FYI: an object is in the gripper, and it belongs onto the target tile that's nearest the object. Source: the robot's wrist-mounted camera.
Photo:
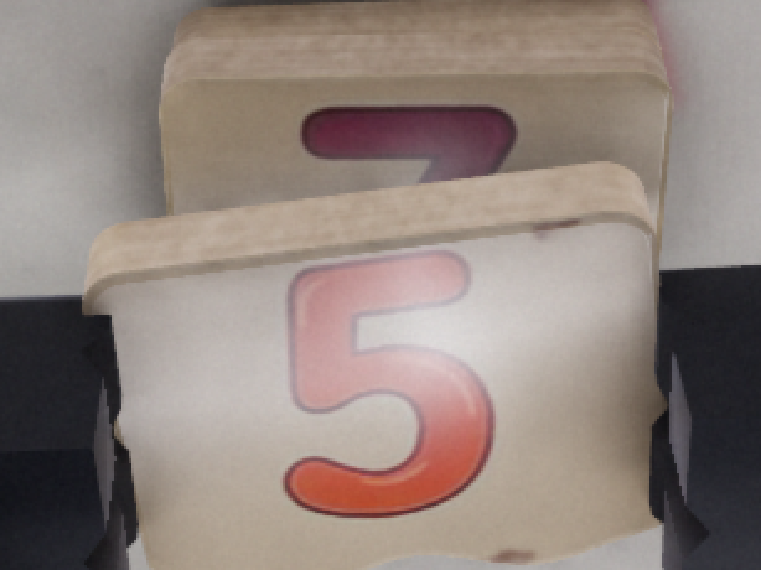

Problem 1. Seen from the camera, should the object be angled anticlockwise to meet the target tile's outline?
No

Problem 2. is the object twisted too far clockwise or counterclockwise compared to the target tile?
counterclockwise

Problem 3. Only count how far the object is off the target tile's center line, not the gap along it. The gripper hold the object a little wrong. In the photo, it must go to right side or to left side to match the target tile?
Right side

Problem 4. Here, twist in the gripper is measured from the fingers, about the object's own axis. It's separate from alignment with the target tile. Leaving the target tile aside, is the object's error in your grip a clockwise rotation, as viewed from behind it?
No
